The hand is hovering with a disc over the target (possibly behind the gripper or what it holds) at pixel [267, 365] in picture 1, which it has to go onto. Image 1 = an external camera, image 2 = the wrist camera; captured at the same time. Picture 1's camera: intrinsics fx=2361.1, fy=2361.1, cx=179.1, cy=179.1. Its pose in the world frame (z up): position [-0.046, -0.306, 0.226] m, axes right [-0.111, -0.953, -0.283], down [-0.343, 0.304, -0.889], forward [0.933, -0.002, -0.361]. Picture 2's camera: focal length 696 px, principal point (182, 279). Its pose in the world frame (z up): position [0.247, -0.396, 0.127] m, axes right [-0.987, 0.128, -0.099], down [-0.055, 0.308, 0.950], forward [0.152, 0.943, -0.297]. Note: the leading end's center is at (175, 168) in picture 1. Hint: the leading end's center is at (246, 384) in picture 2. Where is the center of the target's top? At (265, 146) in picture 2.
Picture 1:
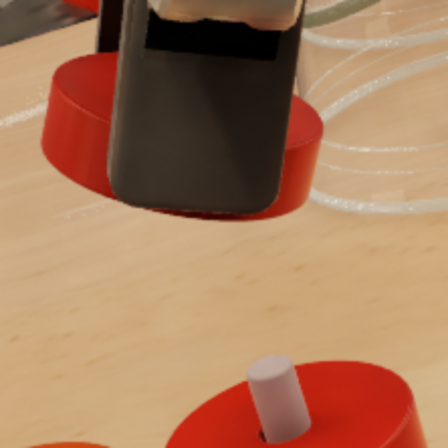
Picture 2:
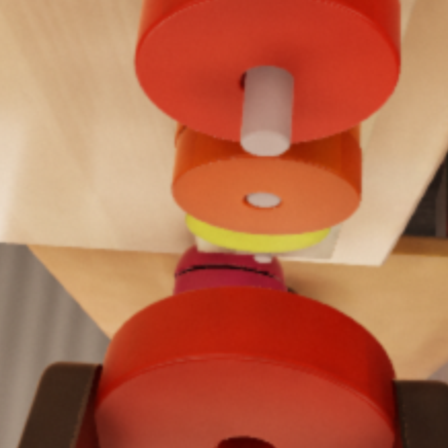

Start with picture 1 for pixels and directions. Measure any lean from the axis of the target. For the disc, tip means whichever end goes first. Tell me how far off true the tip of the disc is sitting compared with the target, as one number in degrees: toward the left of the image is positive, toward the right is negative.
27°
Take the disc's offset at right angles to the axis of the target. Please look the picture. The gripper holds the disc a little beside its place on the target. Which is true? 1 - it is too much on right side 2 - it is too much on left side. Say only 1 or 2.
2
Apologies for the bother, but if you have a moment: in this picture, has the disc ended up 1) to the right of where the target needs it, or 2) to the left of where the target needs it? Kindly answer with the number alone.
2
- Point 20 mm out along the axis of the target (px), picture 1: (228, 239)
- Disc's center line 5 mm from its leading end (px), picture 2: (243, 417)
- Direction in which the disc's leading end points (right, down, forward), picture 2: [0.13, -0.70, 0.70]
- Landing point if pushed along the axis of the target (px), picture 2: (262, 159)
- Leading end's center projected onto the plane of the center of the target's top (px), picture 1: (240, 373)
